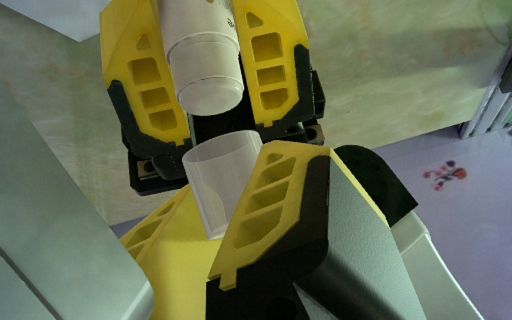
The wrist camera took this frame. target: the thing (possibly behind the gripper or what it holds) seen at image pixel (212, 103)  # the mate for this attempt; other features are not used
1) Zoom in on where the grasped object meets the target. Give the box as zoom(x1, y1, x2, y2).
zoom(130, 40, 330, 240)
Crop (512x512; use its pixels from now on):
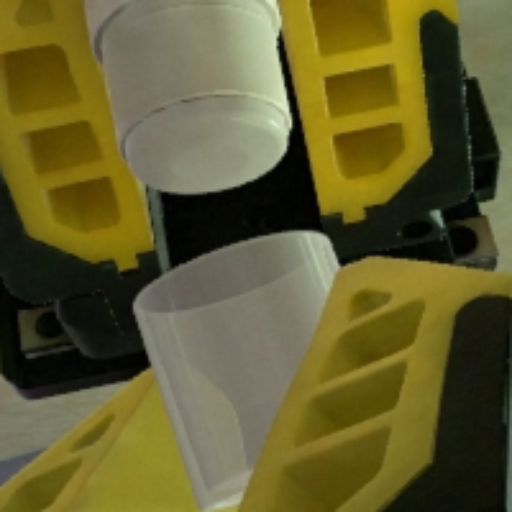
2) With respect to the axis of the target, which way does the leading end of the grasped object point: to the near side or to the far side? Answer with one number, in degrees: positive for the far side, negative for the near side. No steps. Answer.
-7
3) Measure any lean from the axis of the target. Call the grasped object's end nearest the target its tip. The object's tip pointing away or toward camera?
toward
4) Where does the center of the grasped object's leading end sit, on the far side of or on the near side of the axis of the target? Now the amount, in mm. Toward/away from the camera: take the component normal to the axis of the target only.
far side, 0.2 mm
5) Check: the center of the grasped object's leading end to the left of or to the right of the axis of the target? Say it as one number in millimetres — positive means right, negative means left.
-0.3
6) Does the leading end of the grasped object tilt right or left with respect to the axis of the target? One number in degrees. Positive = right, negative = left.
-8
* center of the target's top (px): [211, 163]
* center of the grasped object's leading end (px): [231, 273]
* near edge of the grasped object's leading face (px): [227, 244]
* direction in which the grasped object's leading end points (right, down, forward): [-0.34, -0.92, 0.20]
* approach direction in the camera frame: [-0.21, -0.92, 0.32]
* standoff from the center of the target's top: 15.2 mm
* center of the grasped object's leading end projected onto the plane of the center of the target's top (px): [209, 164]
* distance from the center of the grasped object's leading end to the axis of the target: 0.4 mm
